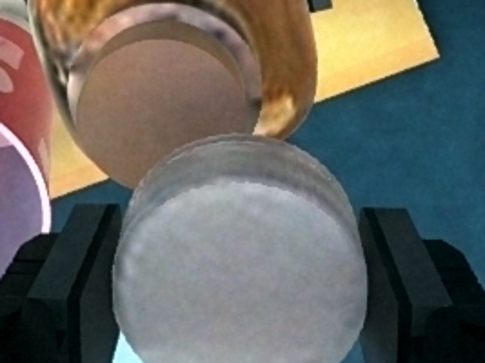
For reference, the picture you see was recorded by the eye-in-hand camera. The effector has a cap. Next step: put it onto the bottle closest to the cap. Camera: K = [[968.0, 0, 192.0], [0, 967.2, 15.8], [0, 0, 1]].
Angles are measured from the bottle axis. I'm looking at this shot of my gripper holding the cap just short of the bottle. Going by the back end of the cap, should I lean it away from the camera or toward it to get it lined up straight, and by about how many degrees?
Away from the camera, 4°
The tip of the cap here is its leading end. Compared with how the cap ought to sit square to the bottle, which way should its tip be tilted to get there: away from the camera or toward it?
Toward it
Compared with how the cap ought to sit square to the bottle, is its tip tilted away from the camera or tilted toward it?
Away from the camera
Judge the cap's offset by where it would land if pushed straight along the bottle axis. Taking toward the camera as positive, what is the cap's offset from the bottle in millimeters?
-8.2 mm
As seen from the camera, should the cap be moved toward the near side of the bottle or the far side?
near
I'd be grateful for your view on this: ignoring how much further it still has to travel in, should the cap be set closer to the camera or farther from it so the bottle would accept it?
closer
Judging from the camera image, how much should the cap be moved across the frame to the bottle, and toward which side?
15.5 mm toward the left
